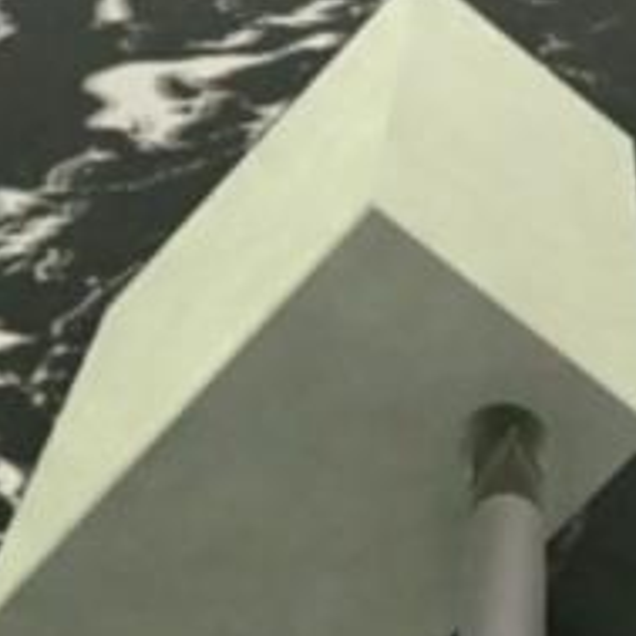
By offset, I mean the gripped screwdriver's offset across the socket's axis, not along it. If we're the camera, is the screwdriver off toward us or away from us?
toward us
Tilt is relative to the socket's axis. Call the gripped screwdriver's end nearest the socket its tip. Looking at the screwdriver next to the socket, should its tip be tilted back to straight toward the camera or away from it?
Its tip should be tilted back toward the camera.
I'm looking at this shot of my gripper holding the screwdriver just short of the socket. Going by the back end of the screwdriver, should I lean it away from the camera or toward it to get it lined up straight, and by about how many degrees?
Away from the camera, 6.9°
